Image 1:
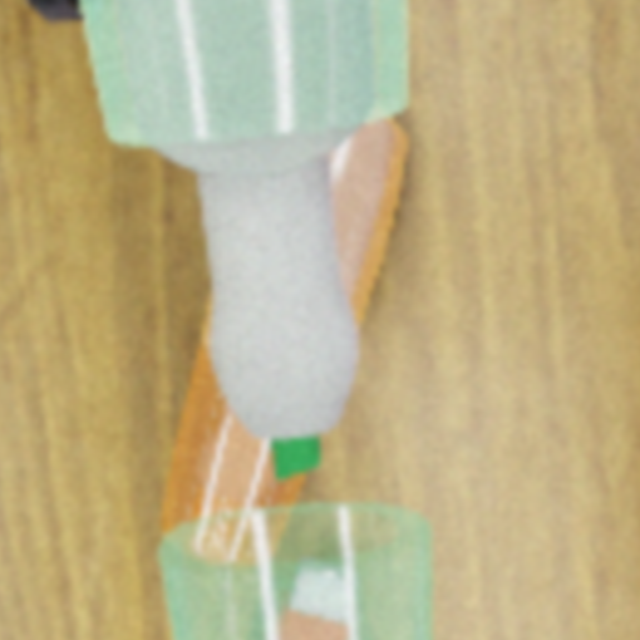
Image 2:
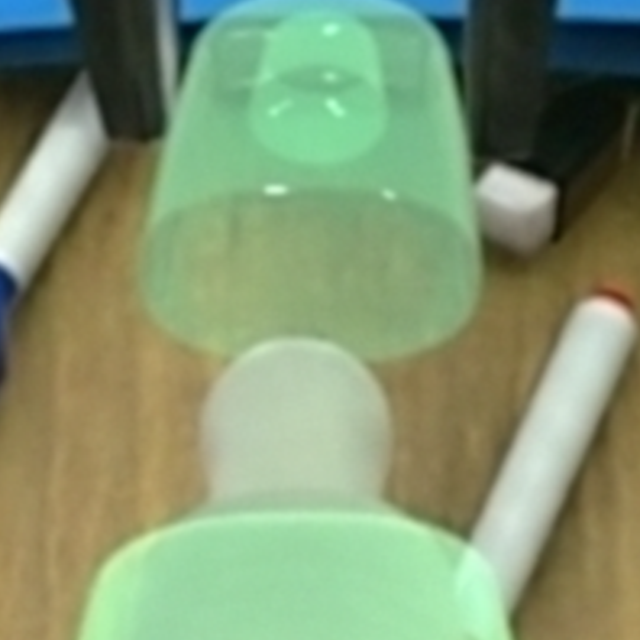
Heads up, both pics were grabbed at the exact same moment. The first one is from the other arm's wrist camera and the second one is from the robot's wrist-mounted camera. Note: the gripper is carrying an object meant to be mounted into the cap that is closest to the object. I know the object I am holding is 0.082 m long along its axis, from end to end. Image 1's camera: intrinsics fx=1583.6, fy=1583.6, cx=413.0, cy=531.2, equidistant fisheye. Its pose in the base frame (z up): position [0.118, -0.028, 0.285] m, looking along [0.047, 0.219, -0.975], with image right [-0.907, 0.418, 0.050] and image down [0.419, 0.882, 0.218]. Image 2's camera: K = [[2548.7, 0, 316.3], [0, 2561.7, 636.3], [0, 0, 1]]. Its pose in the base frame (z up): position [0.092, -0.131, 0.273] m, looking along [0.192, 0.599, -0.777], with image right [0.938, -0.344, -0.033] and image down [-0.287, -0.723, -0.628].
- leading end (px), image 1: (298, 478)
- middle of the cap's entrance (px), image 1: (294, 536)
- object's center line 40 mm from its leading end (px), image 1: (249, 42)
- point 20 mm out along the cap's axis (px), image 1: (277, 325)
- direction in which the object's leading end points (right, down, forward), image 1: [0.07, 0.88, 0.47]
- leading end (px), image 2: (297, 339)
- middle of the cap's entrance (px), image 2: (308, 279)
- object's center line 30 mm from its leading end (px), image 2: (295, 577)
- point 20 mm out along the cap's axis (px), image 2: (299, 437)
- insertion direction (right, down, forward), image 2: [0.03, -0.63, 0.77]
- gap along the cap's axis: 5 mm
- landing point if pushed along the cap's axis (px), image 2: (299, 303)
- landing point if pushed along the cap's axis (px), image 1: (302, 526)
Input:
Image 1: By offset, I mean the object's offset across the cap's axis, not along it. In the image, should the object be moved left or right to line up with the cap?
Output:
Left
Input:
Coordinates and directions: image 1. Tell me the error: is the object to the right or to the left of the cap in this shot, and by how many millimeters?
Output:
To the right, 1 millimeter
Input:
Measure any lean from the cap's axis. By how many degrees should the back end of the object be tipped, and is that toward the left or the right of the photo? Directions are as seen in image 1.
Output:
2°, toward the right.
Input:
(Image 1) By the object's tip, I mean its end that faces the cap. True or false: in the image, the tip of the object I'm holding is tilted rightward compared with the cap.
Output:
True
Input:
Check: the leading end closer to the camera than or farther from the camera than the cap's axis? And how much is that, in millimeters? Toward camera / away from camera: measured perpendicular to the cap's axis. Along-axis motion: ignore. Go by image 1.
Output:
farther, 2 mm
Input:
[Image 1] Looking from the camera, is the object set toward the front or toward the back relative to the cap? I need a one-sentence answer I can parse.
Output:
It is set toward the back.
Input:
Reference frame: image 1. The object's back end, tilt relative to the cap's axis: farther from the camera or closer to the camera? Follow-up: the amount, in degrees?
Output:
closer, 3°
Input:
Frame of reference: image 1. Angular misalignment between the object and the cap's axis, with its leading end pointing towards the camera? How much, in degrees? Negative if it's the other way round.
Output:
-3
